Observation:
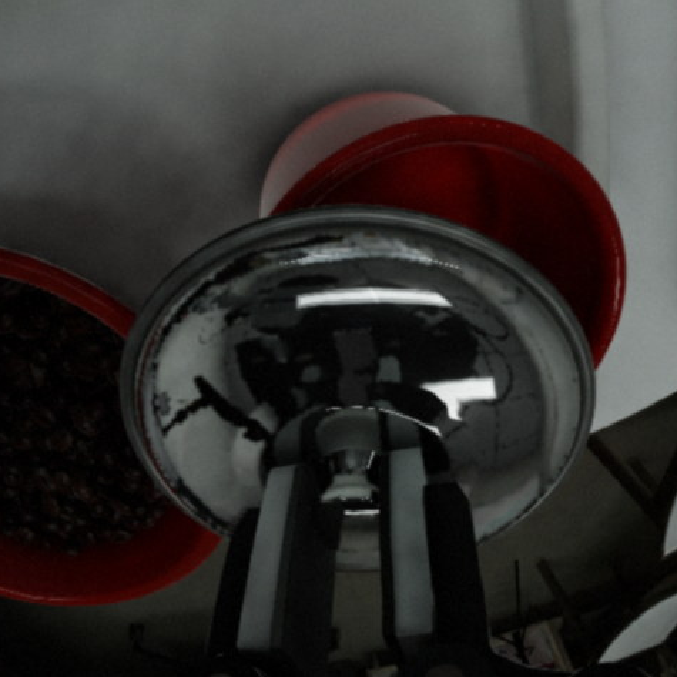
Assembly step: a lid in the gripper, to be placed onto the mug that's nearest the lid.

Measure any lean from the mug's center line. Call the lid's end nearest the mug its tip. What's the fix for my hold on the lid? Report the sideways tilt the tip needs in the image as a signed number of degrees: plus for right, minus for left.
-10°

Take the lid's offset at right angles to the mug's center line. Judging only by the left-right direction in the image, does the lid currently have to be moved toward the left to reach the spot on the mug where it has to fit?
No

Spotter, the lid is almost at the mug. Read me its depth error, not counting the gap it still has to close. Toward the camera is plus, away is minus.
-2.3 mm

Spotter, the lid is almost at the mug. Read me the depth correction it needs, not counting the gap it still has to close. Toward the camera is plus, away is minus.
+2.3 mm
